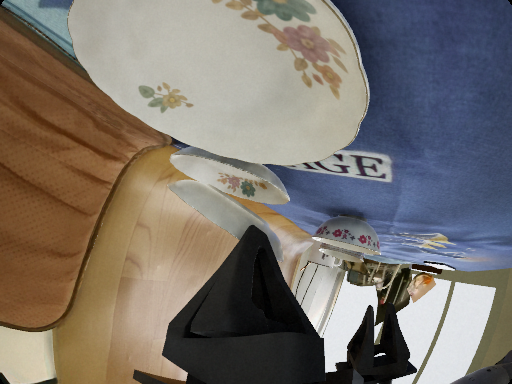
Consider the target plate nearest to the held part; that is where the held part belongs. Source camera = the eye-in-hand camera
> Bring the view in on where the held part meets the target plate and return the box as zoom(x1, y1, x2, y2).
zoom(140, 60, 390, 310)
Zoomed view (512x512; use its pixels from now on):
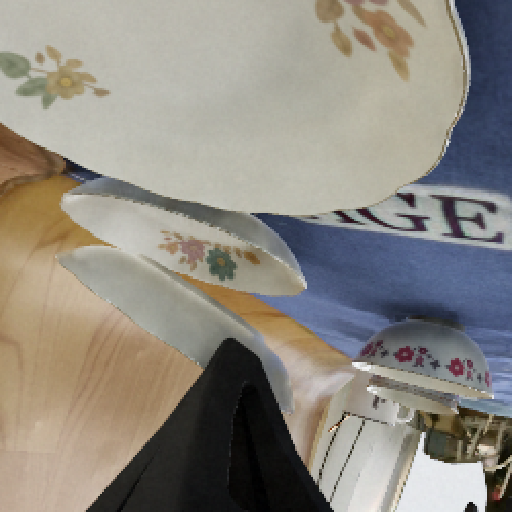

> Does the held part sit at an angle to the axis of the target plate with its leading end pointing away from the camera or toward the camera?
toward

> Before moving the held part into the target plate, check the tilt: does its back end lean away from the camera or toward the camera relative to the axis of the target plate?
away

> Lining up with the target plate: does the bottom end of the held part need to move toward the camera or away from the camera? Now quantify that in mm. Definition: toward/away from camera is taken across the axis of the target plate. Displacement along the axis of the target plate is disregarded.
Unclear from this view: somewhere between 2.0 mm toward and 17.0 mm away. A closer look or another angle would help.

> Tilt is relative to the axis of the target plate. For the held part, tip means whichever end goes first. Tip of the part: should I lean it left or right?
Left.

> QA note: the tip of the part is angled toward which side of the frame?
Right

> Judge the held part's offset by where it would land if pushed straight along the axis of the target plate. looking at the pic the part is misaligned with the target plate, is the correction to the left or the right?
to the left

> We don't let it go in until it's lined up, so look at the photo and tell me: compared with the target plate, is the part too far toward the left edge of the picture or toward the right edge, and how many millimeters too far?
Toward the right edge, 14.3 mm
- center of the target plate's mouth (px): [180, 251]
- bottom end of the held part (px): [200, 296]
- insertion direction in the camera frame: [0.31, -0.93, 0.20]
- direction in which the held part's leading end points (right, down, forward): [0.54, -0.82, 0.15]
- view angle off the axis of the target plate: 78 deg
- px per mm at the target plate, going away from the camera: 0.5
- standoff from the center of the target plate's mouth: 17.2 mm
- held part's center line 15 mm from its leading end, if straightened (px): [188, 330]
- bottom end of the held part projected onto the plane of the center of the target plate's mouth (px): [213, 256]
